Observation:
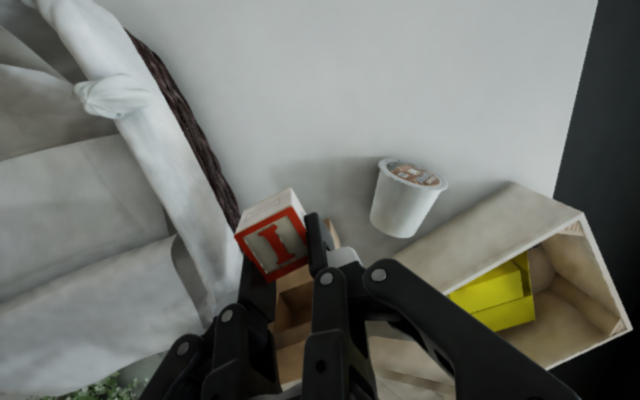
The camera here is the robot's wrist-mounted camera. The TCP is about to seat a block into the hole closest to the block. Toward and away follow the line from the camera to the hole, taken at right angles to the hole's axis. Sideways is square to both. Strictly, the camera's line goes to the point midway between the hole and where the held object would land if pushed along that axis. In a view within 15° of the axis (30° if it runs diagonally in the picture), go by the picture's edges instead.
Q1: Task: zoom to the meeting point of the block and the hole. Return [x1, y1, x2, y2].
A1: [200, 160, 410, 370]
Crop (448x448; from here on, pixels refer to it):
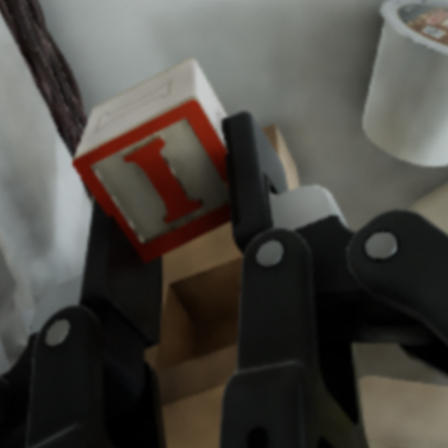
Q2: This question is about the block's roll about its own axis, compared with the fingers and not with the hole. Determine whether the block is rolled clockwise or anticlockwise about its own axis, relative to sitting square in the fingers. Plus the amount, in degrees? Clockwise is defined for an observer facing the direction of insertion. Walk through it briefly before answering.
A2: Across its leading end, its midline runs from [145, 228] to [251, 175]
Square in the fingers, that would run from [146, 223] to [252, 178]
So it's rolled about 7° anticlockwise
Final answer: anticlockwise, 7°
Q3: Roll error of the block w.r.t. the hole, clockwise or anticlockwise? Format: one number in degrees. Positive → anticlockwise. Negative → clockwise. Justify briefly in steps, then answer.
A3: Across its leading end, its midline runs from [145, 228] to [251, 175]
Matched to the hole, that would run from [146, 224] to [252, 178]
So it's rolled about 6° anticlockwise
Final answer: 6
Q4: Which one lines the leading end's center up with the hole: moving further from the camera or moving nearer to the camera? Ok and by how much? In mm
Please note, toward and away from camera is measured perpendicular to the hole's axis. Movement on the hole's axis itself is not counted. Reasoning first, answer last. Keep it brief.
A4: Leading end at [198, 201], hole at [214, 305]
Gap along the axis ≈ 26.9 mm
Pushed straight in, it lands at [242, 282]
Its miss has a component of 3.7 px further from the camera
Scale that way ≈ 2.36 px/mm
Offset = 3.7 / 2.36 = 1.6 mm
Final answer: nearer, 1.6 mm
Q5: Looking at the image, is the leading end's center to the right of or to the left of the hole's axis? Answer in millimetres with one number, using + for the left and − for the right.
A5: -9.0
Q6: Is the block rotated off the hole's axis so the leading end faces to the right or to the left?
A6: right
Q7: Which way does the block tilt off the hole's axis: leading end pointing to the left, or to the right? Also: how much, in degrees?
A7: right, 3°
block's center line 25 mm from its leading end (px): [147, 119]
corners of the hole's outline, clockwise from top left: [168, 283], [266, 247], [271, 331], [153, 373]
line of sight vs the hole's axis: 54°
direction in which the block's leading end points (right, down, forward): [0.44, 0.83, 0.34]
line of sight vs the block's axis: 63°
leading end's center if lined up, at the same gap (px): [167, 223]
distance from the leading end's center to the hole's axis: 9.1 mm
